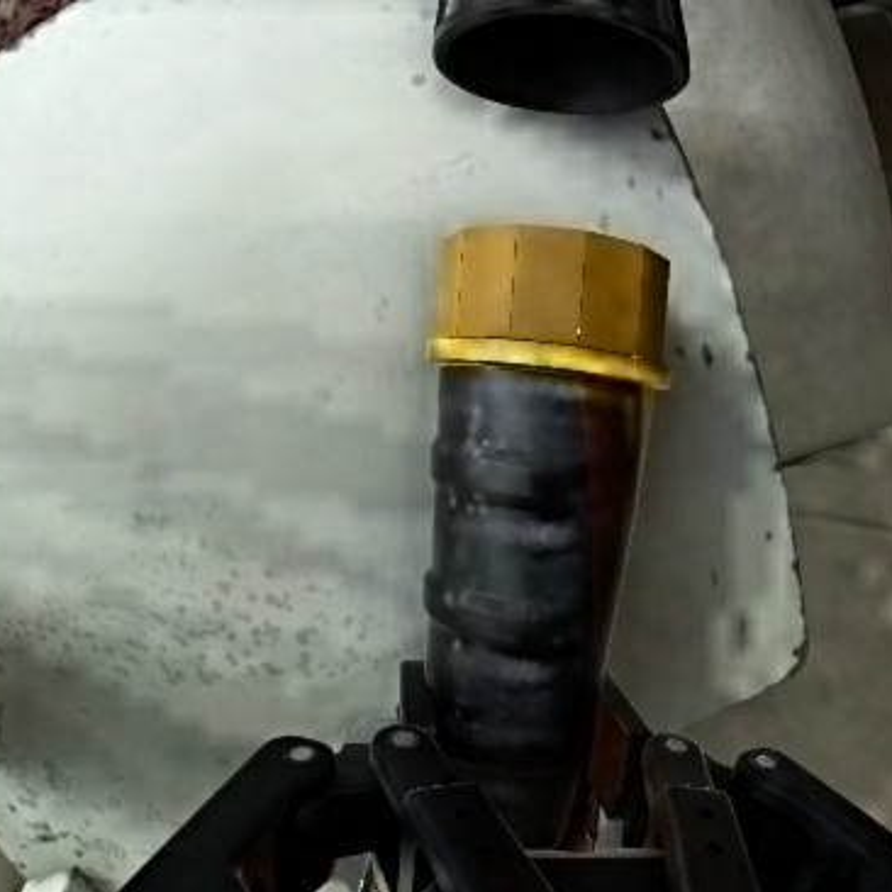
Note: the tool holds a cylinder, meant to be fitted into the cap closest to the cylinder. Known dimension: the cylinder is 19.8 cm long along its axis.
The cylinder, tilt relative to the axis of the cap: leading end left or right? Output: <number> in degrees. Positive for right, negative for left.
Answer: 1
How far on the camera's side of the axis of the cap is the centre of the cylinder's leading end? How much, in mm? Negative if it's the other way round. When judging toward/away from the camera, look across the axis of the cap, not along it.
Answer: -3.2
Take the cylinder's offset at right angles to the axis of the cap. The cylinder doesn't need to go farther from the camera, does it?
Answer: No, it doesn't.
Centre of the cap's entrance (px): (561, 69)
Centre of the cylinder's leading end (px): (557, 251)
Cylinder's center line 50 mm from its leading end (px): (537, 483)
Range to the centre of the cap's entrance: 16.0 cm
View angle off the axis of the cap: 62°
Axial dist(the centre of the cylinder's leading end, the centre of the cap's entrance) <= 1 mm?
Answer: No
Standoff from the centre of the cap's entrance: 42.7 mm
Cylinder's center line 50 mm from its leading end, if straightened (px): (540, 484)
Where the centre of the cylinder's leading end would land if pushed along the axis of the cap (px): (562, 75)
